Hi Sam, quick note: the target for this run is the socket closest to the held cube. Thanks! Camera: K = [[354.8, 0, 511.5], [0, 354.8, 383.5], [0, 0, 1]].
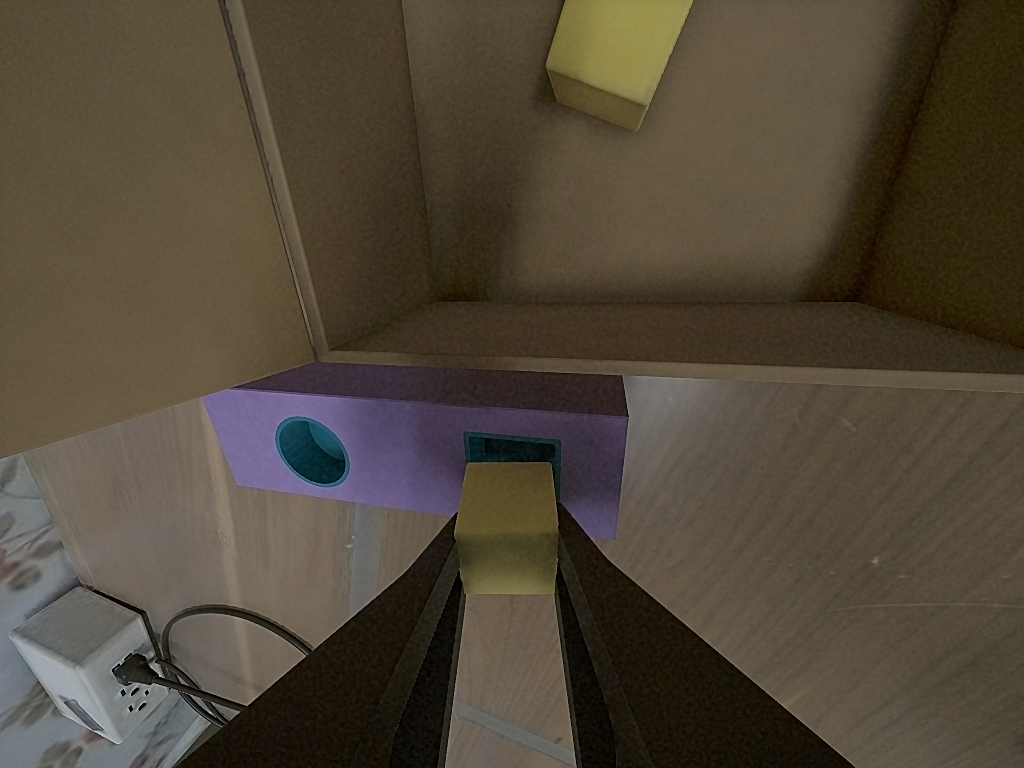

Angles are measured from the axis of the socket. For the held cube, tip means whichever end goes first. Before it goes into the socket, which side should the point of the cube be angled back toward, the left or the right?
It should be angled back toward the right.
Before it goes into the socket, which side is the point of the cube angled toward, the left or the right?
It's angled toward the left.
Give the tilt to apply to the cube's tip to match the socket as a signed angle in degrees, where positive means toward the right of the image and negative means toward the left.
+13°
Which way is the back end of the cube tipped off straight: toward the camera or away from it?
The back end is tipped away from the camera.
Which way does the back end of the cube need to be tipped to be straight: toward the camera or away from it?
The back end needs to be tipped toward the camera.
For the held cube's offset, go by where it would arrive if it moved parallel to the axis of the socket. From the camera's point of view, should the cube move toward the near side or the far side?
Toward the near side.
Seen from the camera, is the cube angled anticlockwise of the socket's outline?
No
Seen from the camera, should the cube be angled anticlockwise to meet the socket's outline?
Yes
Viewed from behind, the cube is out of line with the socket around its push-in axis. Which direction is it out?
Clockwise
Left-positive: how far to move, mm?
0.9 mm
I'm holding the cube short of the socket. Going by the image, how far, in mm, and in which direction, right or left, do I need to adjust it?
0.9 mm, left
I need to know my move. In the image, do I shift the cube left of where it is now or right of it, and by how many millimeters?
Left of it, 0.9 mm
